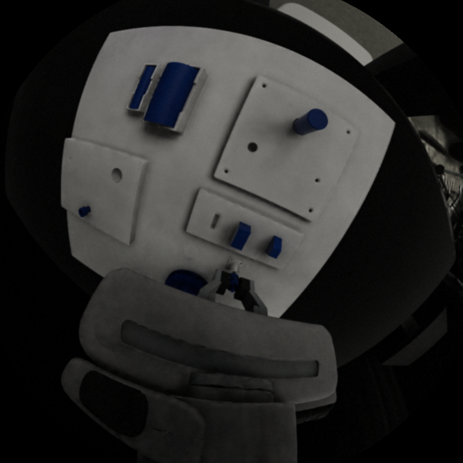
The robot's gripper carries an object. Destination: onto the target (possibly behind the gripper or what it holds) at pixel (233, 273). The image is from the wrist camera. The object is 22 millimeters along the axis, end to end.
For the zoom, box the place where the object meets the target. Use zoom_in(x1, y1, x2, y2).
zoom_in(190, 230, 290, 330)
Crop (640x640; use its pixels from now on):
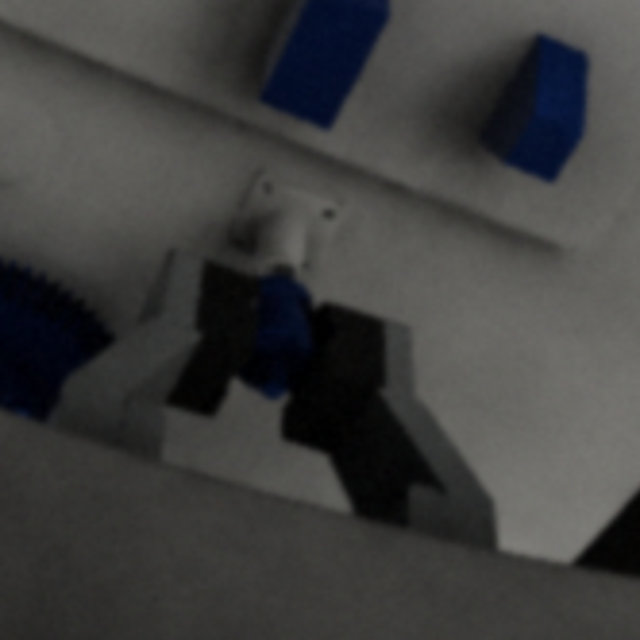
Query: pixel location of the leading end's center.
x=271, y=307
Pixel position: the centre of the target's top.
x=276, y=276
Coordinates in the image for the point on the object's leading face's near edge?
x=276, y=272
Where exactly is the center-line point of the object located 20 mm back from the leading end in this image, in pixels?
x=273, y=385
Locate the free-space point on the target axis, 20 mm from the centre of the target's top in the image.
x=265, y=354
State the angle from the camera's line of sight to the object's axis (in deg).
36 degrees
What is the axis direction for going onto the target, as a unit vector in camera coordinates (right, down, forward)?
[0.10, -0.41, 0.91]
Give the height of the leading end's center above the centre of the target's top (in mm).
10.8 mm
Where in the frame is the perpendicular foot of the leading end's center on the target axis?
x=271, y=316
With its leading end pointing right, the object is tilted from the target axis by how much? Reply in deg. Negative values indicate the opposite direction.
-5
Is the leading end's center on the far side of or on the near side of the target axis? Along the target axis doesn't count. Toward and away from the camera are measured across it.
Near side
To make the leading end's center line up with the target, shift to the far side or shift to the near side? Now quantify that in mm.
Far side, 2.1 mm
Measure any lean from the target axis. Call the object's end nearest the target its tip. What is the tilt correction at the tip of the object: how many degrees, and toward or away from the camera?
4° toward the camera
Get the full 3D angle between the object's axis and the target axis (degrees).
7 degrees
